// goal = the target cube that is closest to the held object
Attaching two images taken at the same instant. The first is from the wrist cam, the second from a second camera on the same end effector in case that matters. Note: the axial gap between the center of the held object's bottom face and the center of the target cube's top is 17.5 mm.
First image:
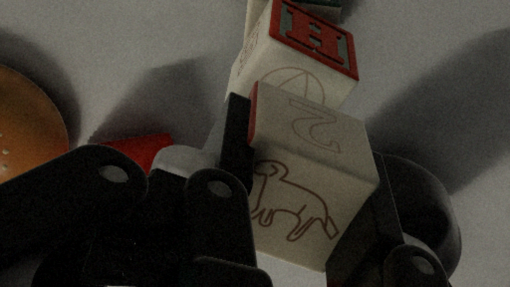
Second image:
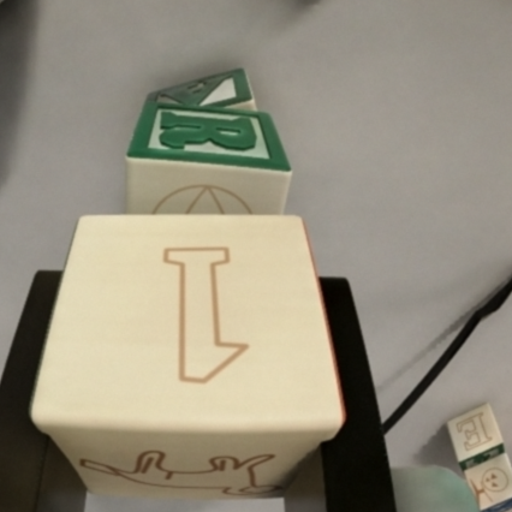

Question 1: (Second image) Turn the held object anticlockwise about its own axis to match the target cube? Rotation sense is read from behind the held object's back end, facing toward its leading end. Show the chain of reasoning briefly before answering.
Across its leading end, its midline runs from [93, 282] to [289, 283]
Matched to the target cube, that would run from [92, 276] to [288, 288]
So it's rolled about 5° anticlockwise
Answer: no
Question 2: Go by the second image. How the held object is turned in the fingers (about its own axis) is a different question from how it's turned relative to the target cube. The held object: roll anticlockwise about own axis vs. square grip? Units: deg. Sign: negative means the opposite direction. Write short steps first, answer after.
Across its leading end, its midline runs from [93, 282] to [289, 283]
Square in the fingers, that would run from [93, 280] to [289, 284]
So it's rolled about 1° anticlockwise
Answer: +1
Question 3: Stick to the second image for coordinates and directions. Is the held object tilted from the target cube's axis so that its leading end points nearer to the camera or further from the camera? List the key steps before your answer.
If it were straight, the held object would be seen about 42° from end-on
It's seen about 49° from end-on
Its back end leans 49 - 42 = 7° further from the camera, so its leading end points nearer to the camera
Answer: nearer
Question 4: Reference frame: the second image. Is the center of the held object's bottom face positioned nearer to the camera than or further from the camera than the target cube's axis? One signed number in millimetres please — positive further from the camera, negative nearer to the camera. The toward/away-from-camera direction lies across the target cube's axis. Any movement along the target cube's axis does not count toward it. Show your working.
The second image: leading end at [191, 282], target cube at [202, 233]
The first image: leading end at [287, 144], target cube at [288, 99]
Let g be the gap along the axis, d the offset away from the second image's camera, and s the offset to the right in the second image
s ≈ -1.6 mm
In the second image it looks 7.6 mm out along the axis: 0.58 g + 0.82 d + 0.01 s = 7.6
In the first image it looks 12.2 mm out along the axis: 0.53 g - 0.78 d - 0.34 s = 12.2
Solving: g = 17.5 mm, d = -3.1 mm
Answer: -3.1
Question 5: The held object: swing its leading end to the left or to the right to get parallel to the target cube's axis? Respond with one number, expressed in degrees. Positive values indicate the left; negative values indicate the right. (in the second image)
-1
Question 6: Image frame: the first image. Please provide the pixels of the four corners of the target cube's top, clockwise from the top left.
[268, 33], [361, 81], [306, 156], [219, 116]
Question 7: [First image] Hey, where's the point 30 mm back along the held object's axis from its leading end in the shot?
[291, 208]
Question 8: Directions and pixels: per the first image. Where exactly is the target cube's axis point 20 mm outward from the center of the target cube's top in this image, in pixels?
[287, 139]
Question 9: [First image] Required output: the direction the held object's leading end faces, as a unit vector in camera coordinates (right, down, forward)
[0.02, -0.48, 0.88]
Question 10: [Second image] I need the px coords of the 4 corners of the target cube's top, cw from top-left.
[123, 154], [295, 169], [264, 298], [125, 287]
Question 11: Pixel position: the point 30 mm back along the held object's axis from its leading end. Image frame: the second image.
[186, 472]
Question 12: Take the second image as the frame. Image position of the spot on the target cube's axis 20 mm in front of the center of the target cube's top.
[201, 308]
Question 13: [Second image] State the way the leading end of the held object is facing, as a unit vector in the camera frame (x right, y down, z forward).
[0.03, -0.74, 0.68]
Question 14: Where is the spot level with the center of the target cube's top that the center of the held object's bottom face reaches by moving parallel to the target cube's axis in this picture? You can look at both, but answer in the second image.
[193, 220]
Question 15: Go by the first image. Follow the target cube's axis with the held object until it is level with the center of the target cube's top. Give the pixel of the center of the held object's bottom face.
[289, 109]
